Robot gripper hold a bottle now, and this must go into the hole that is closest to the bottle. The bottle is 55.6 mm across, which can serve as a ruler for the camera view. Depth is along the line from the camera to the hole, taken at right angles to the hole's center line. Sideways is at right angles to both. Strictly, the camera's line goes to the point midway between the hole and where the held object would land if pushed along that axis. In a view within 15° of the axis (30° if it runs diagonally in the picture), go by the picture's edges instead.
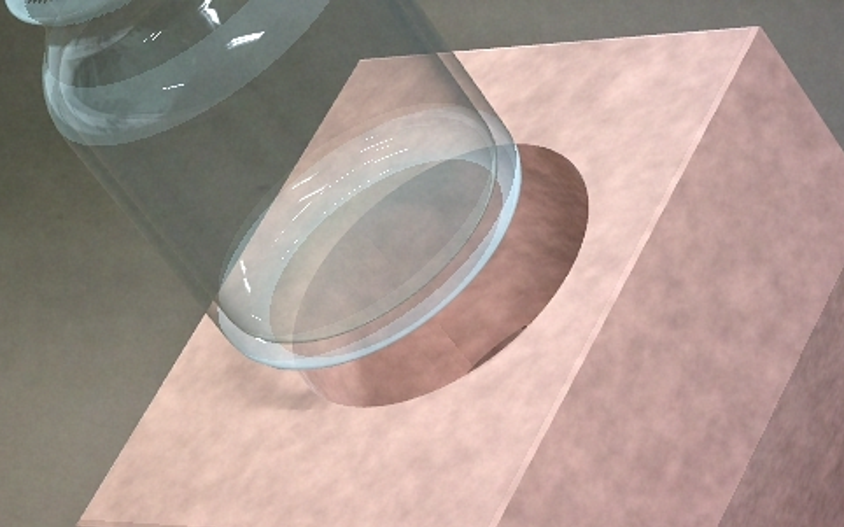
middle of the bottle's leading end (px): [384, 256]
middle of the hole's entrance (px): [437, 272]
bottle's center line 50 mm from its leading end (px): [211, 29]
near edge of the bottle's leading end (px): [437, 323]
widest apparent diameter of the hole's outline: 346 px
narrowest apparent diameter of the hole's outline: 192 px
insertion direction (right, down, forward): [0.53, 0.65, 0.55]
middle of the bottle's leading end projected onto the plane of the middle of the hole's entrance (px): [423, 304]

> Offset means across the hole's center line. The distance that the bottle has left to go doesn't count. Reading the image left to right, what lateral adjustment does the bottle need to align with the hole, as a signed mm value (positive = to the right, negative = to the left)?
+5.1 mm

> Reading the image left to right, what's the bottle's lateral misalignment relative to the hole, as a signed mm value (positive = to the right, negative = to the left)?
-5.1 mm

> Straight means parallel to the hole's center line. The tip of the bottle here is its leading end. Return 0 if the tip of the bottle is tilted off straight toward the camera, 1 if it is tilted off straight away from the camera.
0

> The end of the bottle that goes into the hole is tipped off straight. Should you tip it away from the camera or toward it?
away

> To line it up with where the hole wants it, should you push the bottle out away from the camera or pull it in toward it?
Push out

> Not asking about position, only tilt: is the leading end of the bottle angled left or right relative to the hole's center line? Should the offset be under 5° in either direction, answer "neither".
neither
